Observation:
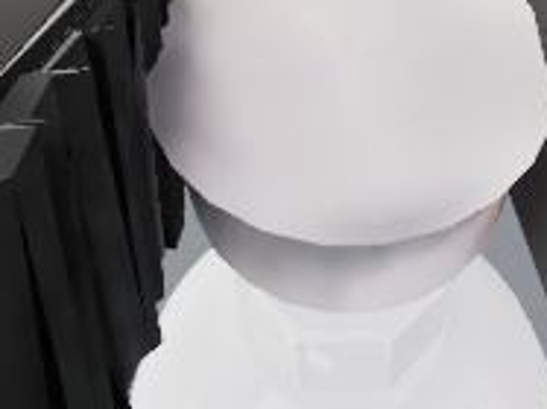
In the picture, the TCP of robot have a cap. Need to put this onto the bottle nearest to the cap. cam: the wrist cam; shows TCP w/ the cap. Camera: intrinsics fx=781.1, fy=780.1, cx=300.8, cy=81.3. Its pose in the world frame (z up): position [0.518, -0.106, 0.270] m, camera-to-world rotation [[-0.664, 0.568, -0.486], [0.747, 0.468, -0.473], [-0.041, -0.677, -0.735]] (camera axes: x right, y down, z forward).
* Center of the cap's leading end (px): (345, 163)
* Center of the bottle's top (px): (341, 240)
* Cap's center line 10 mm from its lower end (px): (346, 104)
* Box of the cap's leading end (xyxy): [189, 45, 504, 313]
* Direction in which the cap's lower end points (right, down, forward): [0.03, 0.62, 0.79]
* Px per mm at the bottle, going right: 8.6
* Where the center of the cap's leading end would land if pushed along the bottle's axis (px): (345, 243)
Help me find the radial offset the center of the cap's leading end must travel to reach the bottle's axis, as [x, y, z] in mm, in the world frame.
[0.0, -0.6, 0.0]
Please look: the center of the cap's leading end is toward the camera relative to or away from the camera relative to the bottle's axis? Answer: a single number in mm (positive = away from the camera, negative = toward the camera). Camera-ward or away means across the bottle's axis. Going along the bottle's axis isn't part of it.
-0.4
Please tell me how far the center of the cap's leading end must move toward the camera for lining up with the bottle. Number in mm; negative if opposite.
-0.4
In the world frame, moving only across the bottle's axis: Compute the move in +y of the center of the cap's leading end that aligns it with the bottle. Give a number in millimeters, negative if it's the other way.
-0.6
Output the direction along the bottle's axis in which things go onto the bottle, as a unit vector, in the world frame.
[0.00, 0.00, -1.00]
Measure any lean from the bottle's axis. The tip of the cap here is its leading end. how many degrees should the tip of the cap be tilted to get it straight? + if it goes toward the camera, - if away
+4.4°
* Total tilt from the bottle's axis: 4.5°
